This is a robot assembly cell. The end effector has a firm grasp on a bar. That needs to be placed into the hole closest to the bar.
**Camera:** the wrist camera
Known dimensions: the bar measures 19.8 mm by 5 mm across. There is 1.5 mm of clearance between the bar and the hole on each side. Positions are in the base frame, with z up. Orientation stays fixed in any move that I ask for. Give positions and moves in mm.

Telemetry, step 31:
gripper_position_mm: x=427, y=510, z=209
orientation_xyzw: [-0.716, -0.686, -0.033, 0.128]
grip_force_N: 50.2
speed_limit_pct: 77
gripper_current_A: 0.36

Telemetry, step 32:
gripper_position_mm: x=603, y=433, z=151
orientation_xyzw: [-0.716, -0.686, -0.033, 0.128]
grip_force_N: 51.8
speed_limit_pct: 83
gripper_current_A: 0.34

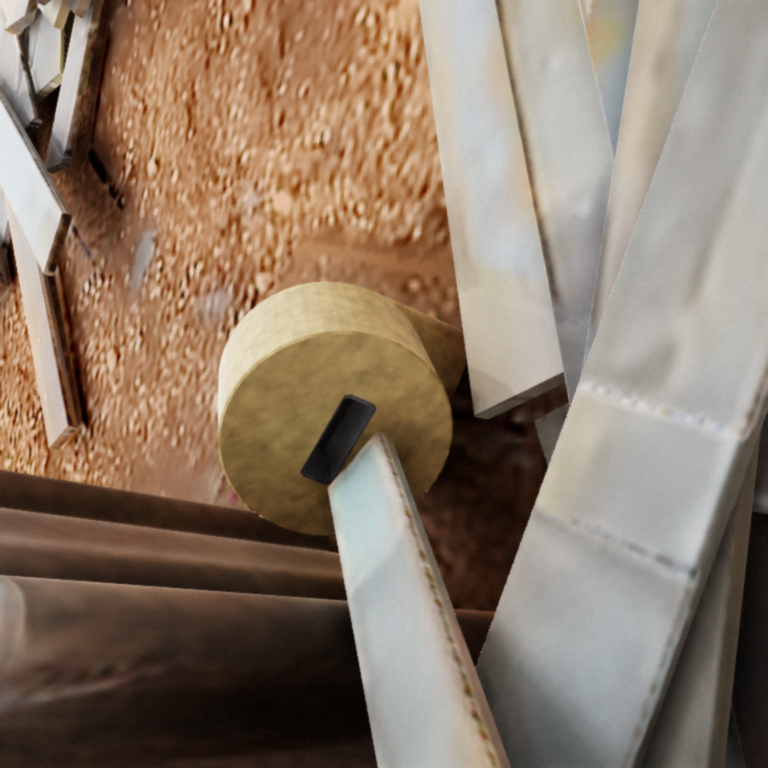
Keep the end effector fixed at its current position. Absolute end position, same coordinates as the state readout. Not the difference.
x=603, y=433, z=151
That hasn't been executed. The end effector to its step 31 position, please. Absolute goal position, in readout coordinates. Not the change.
x=427, y=510, z=209
